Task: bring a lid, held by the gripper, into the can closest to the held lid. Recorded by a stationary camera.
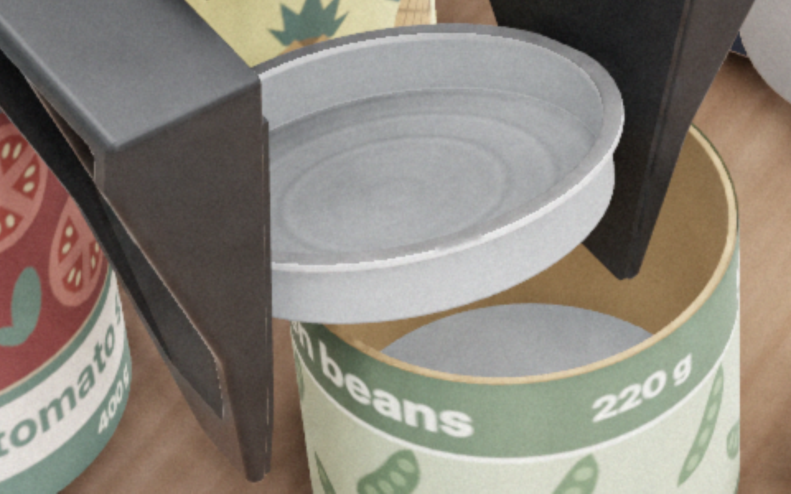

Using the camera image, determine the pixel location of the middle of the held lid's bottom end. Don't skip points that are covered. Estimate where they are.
[396, 206]

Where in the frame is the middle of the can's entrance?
[508, 215]

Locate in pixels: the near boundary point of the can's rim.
[522, 377]

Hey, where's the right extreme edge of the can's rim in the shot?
[729, 200]

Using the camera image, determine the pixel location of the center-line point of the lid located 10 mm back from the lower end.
[384, 141]

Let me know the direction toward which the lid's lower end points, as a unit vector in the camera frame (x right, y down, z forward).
[0.15, 0.87, 0.46]

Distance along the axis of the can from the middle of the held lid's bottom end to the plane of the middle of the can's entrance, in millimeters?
9 mm

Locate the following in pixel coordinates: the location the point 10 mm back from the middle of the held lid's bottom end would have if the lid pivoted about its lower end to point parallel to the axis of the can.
[392, 151]

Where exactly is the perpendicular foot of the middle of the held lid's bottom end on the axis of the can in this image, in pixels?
[505, 165]

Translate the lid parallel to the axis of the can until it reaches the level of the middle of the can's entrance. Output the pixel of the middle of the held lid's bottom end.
[401, 256]

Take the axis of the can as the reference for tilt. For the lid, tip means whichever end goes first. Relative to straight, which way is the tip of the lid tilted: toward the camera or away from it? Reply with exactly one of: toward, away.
toward

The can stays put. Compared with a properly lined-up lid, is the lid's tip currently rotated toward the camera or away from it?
The tip is rotated 14.1° toward the camera.

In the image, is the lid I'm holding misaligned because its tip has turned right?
Yes

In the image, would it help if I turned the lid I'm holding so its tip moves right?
No

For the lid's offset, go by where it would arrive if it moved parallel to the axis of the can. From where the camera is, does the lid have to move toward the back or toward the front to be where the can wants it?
back

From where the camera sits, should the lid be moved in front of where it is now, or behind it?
behind
